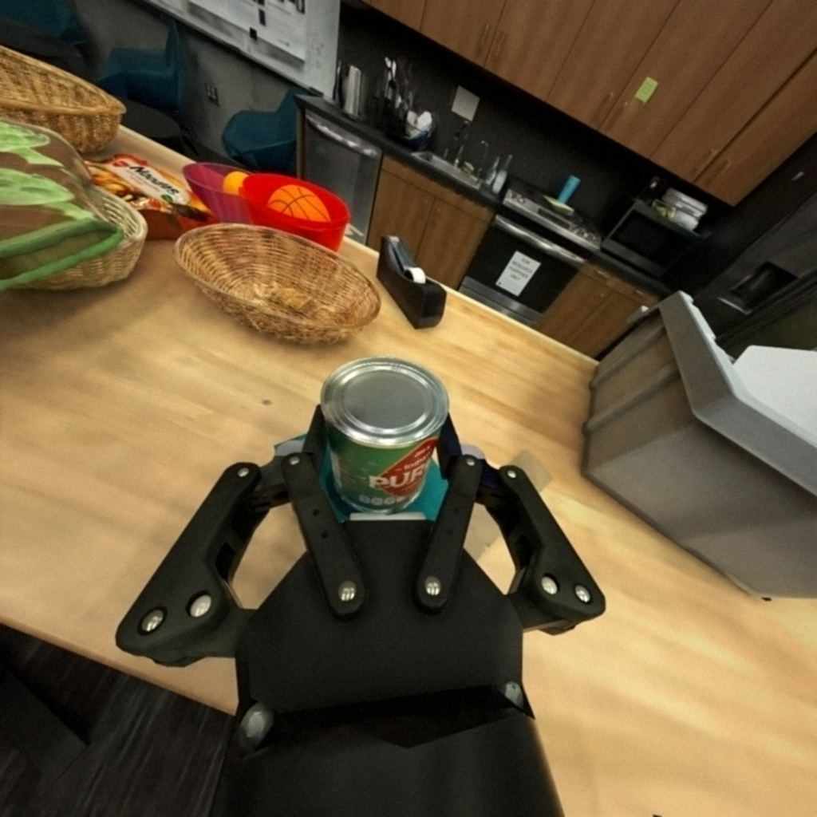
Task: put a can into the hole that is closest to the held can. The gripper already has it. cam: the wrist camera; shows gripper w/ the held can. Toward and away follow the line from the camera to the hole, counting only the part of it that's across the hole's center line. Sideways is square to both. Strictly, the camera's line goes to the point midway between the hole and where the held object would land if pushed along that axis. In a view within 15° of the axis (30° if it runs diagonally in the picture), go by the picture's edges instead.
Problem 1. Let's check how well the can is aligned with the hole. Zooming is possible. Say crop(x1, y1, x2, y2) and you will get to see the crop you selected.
crop(270, 350, 460, 540)
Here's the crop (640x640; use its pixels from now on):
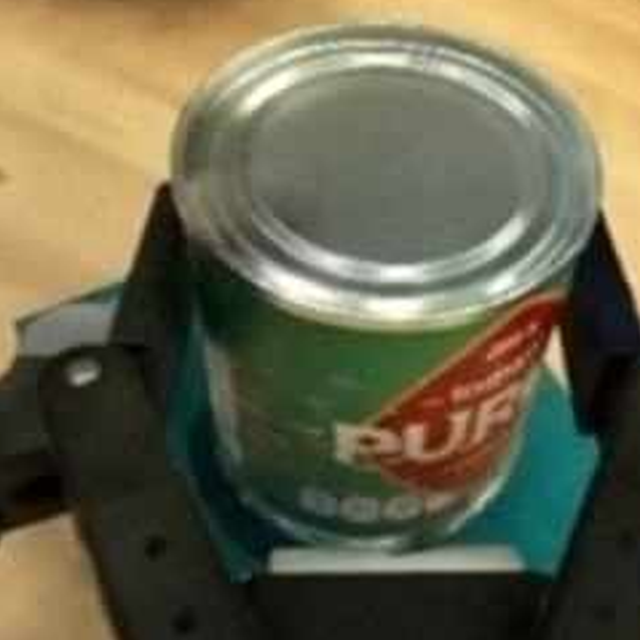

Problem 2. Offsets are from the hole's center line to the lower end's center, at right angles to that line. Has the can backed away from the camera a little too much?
Yes

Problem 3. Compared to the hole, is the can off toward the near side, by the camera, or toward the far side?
Toward the far side, 1.8 mm.

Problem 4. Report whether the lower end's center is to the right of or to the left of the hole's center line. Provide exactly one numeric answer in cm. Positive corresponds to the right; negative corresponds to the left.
0.31

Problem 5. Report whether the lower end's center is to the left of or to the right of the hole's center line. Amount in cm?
0.31 cm right

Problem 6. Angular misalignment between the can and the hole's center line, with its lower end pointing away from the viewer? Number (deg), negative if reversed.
-3

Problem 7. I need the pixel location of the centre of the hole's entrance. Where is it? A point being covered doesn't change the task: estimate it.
(342, 425)

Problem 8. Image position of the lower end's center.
(371, 400)

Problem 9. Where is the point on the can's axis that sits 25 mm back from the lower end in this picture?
(377, 333)

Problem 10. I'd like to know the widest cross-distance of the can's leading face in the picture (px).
311

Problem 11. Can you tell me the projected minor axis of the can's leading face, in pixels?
274

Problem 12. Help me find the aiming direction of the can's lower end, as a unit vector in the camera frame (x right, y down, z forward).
[-0.12, 0.70, 0.71]

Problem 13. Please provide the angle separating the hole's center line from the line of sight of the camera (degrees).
24

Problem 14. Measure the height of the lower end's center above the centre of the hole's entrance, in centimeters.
1.42

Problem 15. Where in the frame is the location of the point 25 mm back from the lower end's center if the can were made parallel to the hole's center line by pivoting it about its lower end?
(400, 350)

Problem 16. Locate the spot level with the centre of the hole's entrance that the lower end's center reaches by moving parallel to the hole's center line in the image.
(357, 425)

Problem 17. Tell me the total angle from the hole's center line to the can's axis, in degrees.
13
